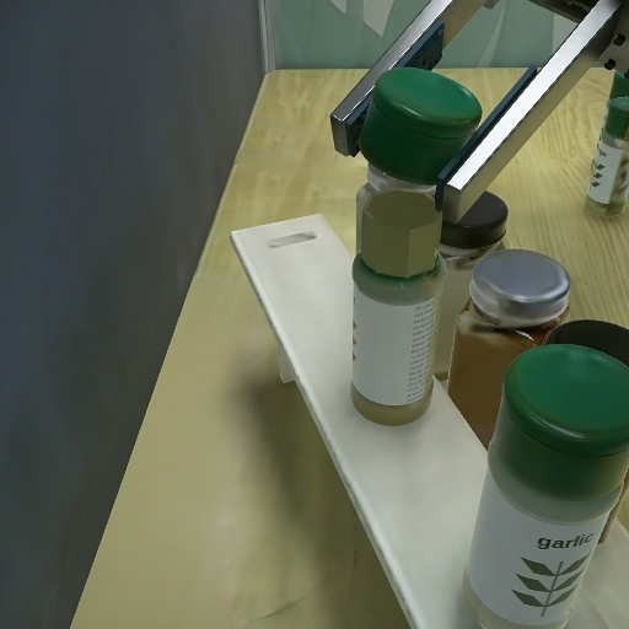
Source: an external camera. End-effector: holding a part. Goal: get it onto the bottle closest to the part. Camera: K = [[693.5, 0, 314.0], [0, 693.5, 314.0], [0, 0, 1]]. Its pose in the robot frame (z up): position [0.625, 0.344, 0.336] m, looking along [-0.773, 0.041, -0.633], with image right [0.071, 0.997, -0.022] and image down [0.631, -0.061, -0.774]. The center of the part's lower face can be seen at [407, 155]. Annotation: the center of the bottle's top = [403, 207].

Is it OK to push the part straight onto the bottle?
Not yet. Swing the part's rear end 15° left and 3° away from the camera, pivoting on its leading end. Then push it straight on.

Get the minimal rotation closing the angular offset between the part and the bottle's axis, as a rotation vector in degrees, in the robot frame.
[14, -6, 0]

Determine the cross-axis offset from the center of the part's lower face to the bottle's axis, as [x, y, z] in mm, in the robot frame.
[-0.7, -0.1, 0.0]

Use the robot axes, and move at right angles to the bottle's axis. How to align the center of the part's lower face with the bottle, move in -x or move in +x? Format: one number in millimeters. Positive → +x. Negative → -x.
-0.7

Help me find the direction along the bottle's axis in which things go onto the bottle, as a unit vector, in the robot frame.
[0.00, 0.00, -1.00]

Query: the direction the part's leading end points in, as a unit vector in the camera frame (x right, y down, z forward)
[-0.22, 0.70, 0.68]

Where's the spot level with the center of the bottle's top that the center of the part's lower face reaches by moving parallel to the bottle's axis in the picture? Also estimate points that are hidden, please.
[403, 208]
